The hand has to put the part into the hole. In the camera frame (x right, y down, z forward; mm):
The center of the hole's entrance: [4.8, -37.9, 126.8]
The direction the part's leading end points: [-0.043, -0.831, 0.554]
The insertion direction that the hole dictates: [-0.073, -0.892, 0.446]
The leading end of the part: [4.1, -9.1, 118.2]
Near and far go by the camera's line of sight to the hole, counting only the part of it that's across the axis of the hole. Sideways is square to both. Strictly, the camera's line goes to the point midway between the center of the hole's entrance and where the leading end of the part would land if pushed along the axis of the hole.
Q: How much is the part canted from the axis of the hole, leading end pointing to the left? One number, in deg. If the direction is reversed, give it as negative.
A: -1
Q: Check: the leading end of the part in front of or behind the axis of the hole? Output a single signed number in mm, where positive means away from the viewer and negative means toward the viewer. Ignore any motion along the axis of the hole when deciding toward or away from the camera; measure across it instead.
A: +5
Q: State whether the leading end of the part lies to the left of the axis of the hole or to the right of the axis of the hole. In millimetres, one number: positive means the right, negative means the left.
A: -3
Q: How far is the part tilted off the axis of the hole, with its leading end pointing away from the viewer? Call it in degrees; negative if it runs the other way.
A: +7
